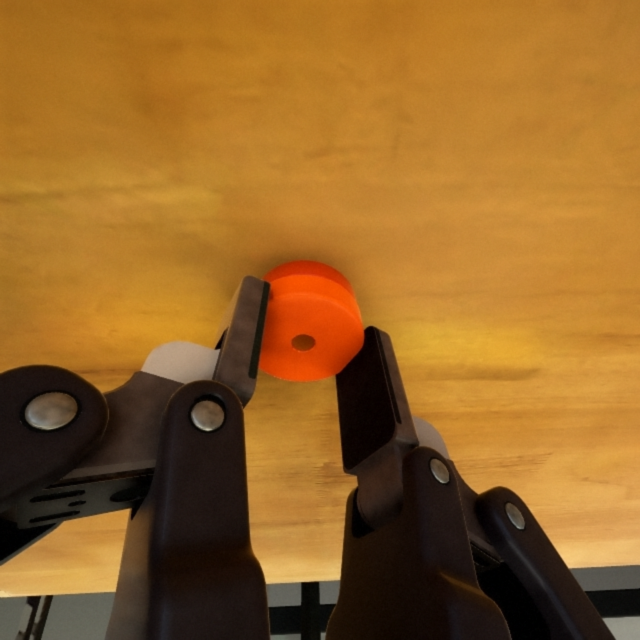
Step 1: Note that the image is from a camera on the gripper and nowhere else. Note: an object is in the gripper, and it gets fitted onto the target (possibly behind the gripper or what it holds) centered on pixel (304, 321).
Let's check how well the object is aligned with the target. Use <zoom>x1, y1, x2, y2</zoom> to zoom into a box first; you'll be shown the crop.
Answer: <zoom>200, 150, 430, 380</zoom>
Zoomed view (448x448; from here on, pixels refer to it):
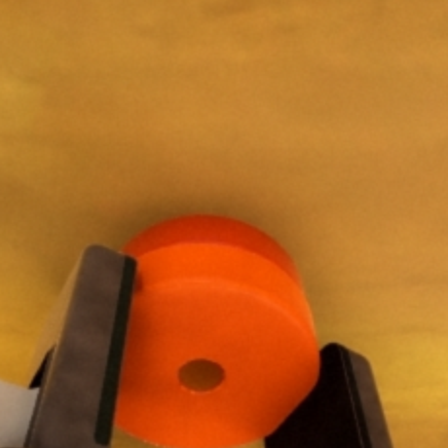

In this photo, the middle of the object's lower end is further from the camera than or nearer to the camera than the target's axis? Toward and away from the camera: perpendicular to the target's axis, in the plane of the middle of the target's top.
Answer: nearer

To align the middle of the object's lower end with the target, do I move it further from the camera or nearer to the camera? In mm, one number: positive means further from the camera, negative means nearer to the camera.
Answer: 3
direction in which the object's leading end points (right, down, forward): [-0.03, -0.65, 0.76]
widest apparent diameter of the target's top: 213 px
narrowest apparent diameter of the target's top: 169 px
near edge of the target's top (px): [204, 240]

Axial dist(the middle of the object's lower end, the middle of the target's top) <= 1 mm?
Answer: no
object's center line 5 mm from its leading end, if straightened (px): [200, 355]
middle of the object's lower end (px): [201, 335]
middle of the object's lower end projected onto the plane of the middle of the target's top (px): [201, 319]
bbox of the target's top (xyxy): [96, 240, 308, 410]

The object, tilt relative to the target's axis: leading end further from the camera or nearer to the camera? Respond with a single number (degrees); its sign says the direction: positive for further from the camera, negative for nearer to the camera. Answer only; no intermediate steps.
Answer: -3

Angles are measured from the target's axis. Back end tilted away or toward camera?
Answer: away
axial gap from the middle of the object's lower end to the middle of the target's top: 4 mm
